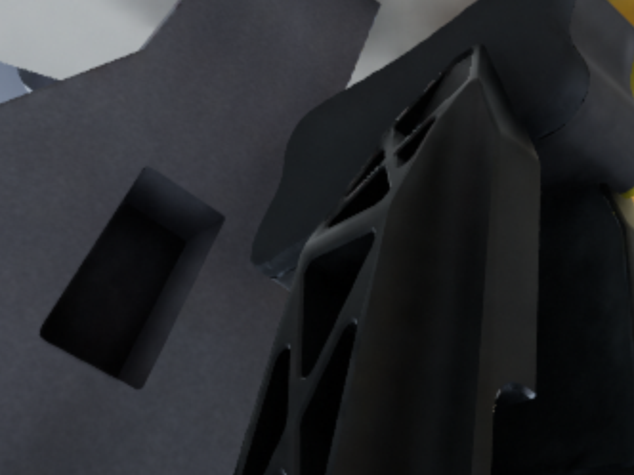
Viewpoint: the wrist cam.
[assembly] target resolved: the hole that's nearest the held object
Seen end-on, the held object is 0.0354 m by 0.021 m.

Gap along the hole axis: 33.1 mm
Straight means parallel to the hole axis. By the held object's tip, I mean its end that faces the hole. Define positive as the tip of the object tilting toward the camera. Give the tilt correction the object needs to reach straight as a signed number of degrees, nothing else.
-11
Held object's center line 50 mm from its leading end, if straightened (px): (477, 124)
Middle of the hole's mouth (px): (142, 268)
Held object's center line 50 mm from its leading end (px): (506, 103)
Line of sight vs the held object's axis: 44 degrees
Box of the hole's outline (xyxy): [35, 163, 228, 393]
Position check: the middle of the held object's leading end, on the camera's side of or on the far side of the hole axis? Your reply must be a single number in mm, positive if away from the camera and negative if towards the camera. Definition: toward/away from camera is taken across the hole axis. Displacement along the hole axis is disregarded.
18.2
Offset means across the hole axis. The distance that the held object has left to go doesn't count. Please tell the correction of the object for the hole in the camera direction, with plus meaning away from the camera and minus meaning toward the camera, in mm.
-18.2 mm
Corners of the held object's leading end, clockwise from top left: (289, 128), (360, 181), (328, 319), (241, 261)
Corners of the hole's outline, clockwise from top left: (145, 163), (228, 217), (139, 393), (35, 335)
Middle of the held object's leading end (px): (307, 217)
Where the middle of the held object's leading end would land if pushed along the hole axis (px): (231, 258)
